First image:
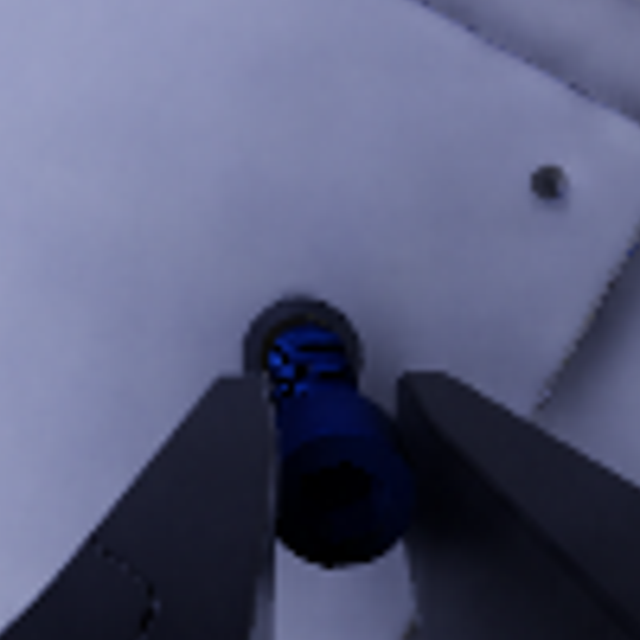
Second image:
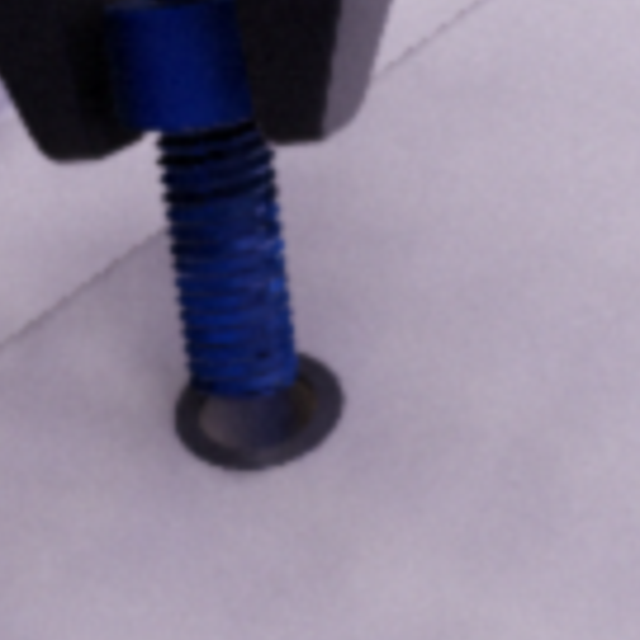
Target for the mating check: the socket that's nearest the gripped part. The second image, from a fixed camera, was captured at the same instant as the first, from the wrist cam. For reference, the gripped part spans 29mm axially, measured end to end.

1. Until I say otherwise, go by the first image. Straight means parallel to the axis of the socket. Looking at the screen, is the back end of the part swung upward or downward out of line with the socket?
downward
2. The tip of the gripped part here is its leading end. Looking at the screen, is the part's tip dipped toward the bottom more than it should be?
No
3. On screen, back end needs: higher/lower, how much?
Higher, 22°
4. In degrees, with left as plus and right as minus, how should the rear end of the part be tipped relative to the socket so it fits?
+3°
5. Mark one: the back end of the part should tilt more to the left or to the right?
left
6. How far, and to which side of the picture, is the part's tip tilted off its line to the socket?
3° to the left
